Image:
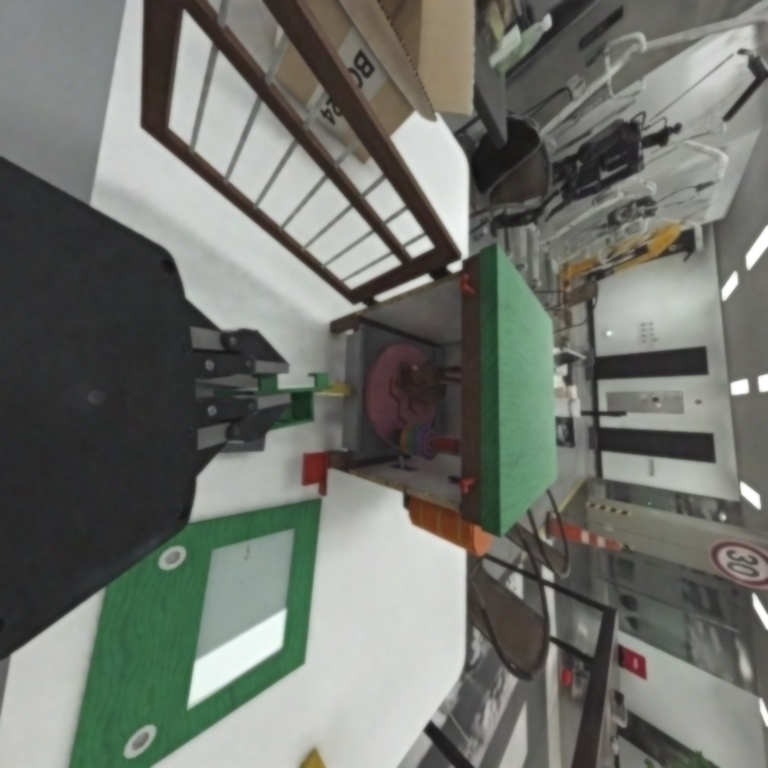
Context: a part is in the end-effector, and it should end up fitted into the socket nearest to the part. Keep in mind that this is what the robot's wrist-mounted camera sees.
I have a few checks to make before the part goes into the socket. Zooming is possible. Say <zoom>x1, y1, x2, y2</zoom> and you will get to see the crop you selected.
<zoom>40, 260, 350, 570</zoom>
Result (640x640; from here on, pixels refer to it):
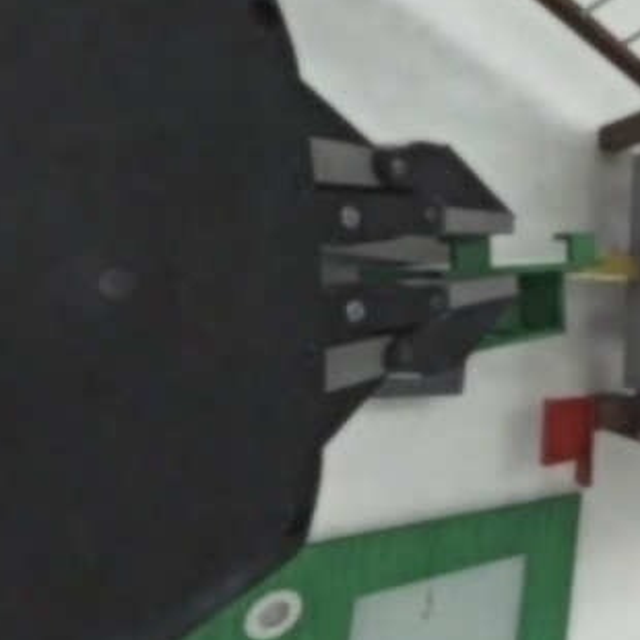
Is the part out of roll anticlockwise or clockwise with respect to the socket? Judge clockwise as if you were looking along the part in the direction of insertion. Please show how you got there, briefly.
Across its leading end, its midline runs from (448, 263) to (452, 341)
Matched to the socket, that would run from (455, 264) to (444, 342)
So it's rolled about 11° anticlockwise
So: anticlockwise
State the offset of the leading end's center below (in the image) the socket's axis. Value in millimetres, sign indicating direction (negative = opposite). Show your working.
Leading end at (450, 302), socket at (343, 300)
Gap along the axis ≈ 27.8 mm
Pushed straight in, it lands at (427, 301)
Its miss has a component of 2.8 px toward the bottom of the picture
Scale that way ≈ 2.44 px/mm
Offset = 2.8 / 2.44 = 1.1 mm
So: 1.1
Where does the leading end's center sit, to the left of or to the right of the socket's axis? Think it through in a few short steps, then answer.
Leading end at (450, 302), socket at (343, 300)
Gap along the axis ≈ 27.8 mm
Pushed straight in, it lands at (427, 301)
Its miss has a component of 84.1 px to the right
Scale that way ≈ 2.78 px/mm
Offset = 84.1 / 2.78 = 30.3 mm
So: right
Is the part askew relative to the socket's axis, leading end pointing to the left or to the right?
left
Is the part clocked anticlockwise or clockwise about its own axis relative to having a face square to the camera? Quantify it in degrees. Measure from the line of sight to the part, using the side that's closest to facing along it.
11 deg anticlockwise
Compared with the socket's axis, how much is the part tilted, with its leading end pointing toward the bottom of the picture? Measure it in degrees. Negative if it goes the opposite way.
-1
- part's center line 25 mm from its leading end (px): (488, 305)
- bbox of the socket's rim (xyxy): [211, 239, 444, 349]
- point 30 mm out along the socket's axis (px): (361, 301)
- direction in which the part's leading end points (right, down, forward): [-0.83, 0.01, 0.55]
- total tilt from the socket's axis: 12 deg
